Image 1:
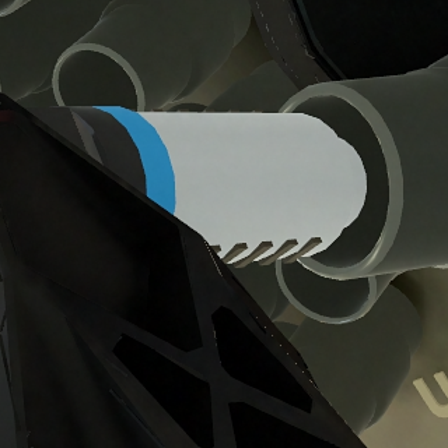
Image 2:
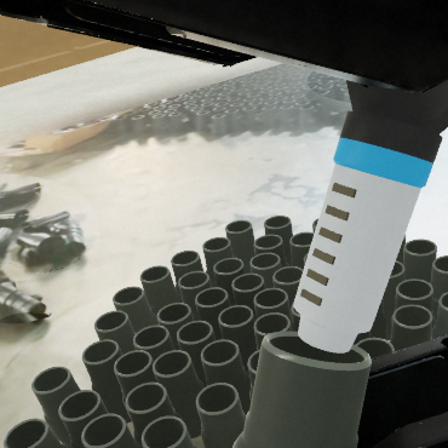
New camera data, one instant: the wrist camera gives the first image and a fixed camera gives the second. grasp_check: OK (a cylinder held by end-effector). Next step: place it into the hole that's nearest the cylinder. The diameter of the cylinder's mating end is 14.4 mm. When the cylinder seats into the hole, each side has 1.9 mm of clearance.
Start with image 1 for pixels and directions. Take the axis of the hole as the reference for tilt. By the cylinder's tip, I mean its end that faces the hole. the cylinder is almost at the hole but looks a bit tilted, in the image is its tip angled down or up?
its tip is angled down.

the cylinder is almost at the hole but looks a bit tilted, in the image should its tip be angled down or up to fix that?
its tip should be angled up.

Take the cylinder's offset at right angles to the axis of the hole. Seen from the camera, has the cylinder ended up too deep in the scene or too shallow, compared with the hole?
Too shallow

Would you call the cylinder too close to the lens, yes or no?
Yes

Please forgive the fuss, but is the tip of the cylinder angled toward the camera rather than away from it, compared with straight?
No

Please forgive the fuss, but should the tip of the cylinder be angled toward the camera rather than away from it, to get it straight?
Yes

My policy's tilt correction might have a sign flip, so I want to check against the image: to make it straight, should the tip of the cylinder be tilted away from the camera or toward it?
The tip should be tilted toward the camera.
